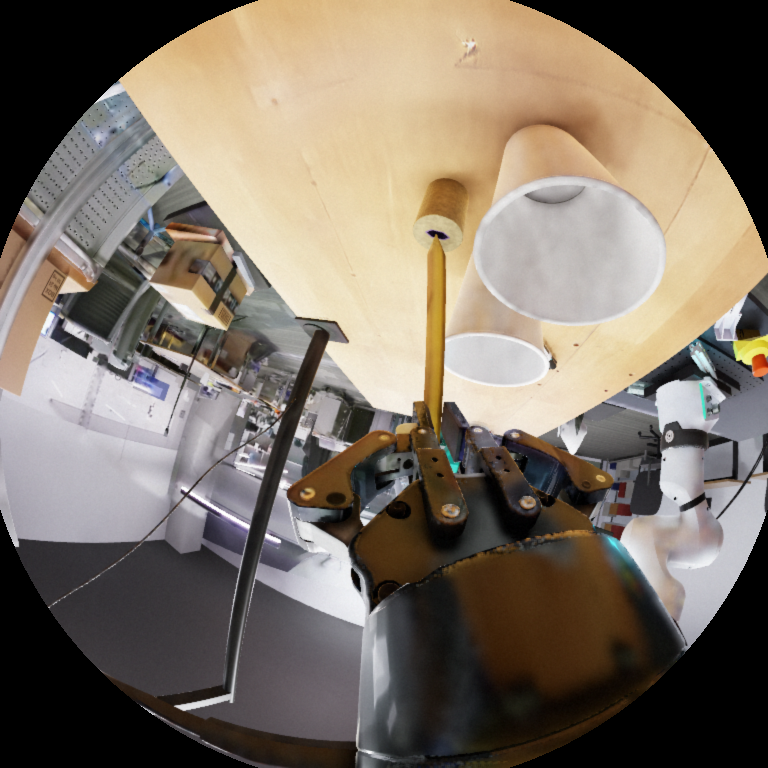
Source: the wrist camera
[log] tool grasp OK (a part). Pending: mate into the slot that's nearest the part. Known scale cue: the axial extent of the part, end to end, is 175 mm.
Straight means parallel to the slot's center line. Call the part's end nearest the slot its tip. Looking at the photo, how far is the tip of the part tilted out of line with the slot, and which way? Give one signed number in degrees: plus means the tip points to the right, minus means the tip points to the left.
-13°

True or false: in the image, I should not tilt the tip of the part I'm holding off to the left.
True

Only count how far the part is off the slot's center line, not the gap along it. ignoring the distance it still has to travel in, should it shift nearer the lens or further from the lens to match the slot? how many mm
further from the lens, 3 mm

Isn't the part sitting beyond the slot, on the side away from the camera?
No

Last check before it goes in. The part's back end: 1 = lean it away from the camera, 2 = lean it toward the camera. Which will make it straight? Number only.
2

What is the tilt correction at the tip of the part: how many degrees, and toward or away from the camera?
22° away from the camera
